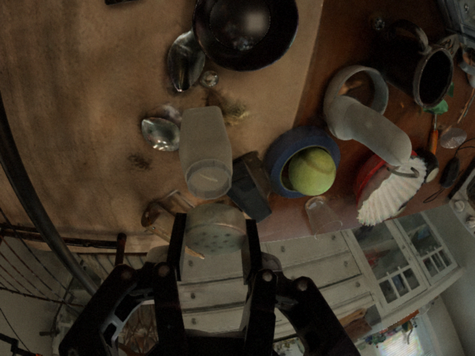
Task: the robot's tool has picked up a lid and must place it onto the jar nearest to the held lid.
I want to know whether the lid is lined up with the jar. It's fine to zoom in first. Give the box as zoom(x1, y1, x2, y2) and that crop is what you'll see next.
zoom(130, 140, 250, 260)
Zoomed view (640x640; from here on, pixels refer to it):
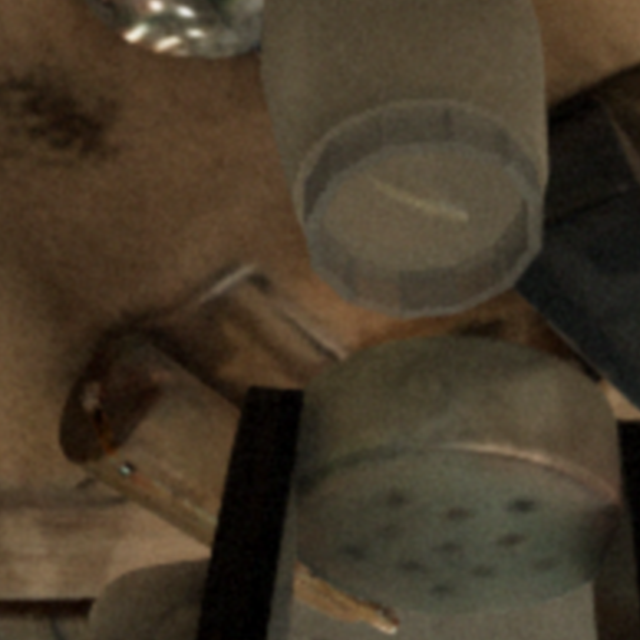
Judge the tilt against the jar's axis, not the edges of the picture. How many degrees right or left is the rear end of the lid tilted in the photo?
7° left.
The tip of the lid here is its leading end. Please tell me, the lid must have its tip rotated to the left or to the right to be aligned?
To the left.
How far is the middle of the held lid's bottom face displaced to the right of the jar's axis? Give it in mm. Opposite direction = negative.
0
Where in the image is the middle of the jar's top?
(425, 236)
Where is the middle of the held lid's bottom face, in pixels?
(453, 434)
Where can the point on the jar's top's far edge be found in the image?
(436, 318)
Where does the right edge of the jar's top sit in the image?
(545, 220)
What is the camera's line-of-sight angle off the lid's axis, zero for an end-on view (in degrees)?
54°
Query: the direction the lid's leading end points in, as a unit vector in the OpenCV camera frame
[-0.05, -0.68, 0.73]
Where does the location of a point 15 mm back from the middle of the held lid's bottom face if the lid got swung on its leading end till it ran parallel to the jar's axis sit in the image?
(467, 534)
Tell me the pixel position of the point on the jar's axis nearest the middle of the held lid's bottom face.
(452, 434)
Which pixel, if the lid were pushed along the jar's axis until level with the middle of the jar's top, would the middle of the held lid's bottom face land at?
(426, 235)
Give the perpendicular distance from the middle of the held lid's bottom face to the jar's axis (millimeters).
0 mm
